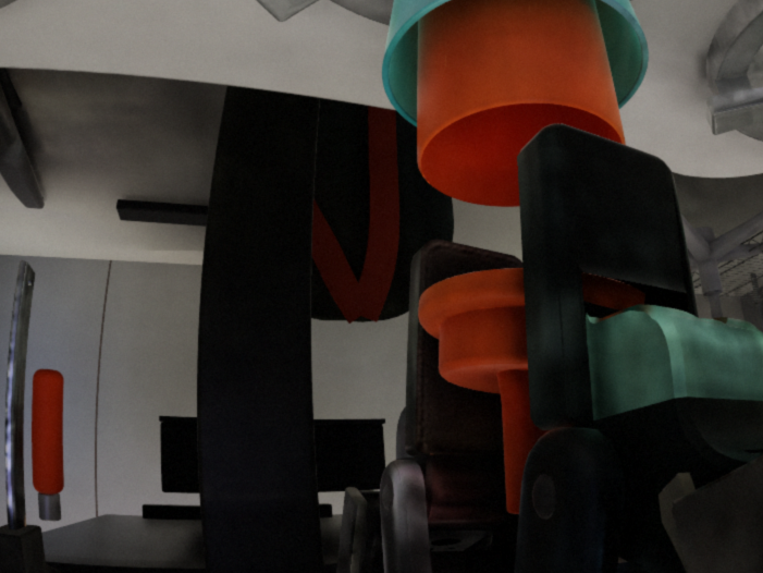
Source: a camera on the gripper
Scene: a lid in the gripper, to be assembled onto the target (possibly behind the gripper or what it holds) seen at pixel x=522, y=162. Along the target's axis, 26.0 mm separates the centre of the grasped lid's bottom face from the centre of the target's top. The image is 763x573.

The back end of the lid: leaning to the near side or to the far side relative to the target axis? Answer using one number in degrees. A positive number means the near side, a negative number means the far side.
2

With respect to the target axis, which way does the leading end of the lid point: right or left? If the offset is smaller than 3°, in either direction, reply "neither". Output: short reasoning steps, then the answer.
Leading end at (537, 311)
20 mm back along its center line: (531, 444)
If it were straight, that would be at (551, 444)
The difference has a component of 19.6 px left
At about 6.97 px/mm, that's 19.6 / 6.97 = 2.8 mm
Its back end leans asin(2.8 / 20) = 8° that way, so its leading end points right
So: Right

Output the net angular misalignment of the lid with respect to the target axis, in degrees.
8
